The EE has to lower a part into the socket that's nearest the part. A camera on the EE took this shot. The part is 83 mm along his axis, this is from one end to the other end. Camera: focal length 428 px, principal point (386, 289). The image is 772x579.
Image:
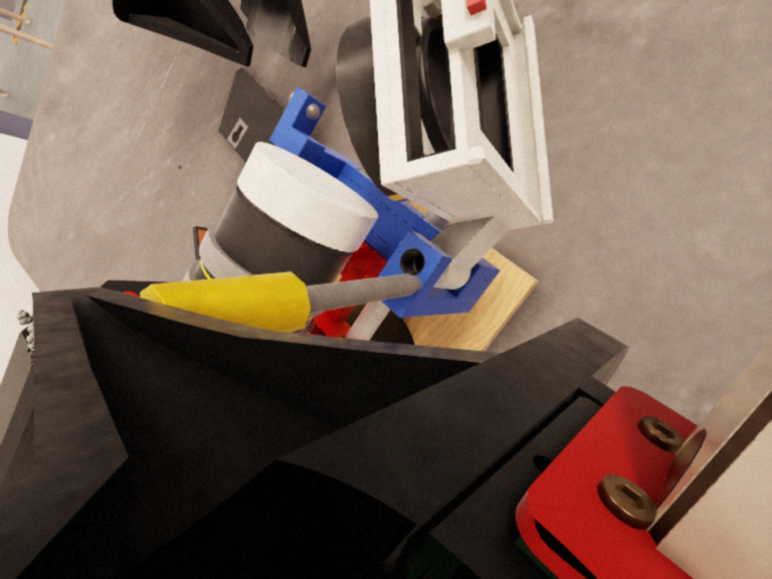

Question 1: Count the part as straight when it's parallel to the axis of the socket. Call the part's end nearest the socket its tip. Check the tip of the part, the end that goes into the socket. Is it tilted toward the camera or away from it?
Toward the camera

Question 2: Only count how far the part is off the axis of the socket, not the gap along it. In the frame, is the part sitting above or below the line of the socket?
Below

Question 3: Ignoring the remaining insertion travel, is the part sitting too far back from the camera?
No.

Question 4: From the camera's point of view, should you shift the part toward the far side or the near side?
The far side

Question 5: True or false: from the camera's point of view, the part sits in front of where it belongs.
True

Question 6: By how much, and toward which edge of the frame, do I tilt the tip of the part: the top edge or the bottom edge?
8.3° toward the bottom edge

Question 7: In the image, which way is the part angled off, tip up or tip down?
Tip up

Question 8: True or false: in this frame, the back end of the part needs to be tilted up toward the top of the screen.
True
